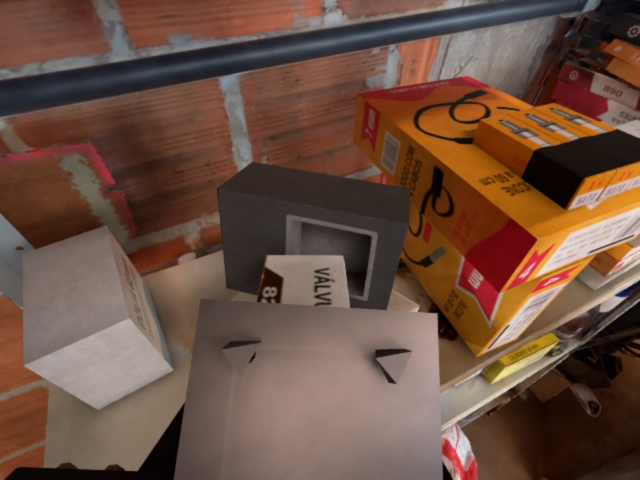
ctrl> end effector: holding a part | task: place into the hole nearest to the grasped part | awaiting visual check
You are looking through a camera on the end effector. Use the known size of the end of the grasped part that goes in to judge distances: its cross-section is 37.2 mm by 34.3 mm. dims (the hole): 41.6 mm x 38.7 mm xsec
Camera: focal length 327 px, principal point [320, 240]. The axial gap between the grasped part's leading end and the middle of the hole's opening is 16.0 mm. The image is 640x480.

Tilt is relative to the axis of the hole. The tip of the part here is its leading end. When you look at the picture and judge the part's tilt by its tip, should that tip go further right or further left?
The tip should go further right.
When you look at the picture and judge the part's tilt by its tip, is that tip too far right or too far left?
The tip is too far left.
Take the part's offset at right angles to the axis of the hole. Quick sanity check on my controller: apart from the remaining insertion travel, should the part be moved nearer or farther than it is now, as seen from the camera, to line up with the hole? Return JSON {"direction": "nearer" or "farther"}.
{"direction": "nearer"}
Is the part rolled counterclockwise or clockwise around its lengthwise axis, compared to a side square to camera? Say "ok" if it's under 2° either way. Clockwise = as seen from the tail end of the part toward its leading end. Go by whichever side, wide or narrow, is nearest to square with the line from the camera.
counterclockwise
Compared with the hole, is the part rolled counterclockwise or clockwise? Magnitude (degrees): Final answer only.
counterclockwise, 5°
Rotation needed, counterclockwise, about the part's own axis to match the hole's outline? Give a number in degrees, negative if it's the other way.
-5
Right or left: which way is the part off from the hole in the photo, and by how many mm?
Left, 5.4 mm
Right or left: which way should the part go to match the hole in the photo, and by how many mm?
Right, 5.4 mm
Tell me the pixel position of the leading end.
[307, 283]
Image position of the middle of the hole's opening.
[328, 259]
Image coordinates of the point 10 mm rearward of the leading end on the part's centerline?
[306, 297]
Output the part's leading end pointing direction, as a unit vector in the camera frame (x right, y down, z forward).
[-0.01, -0.53, 0.85]
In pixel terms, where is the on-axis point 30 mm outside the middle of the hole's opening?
[313, 297]
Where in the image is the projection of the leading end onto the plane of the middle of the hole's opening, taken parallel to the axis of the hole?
[315, 264]
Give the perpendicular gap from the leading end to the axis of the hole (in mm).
8.3 mm
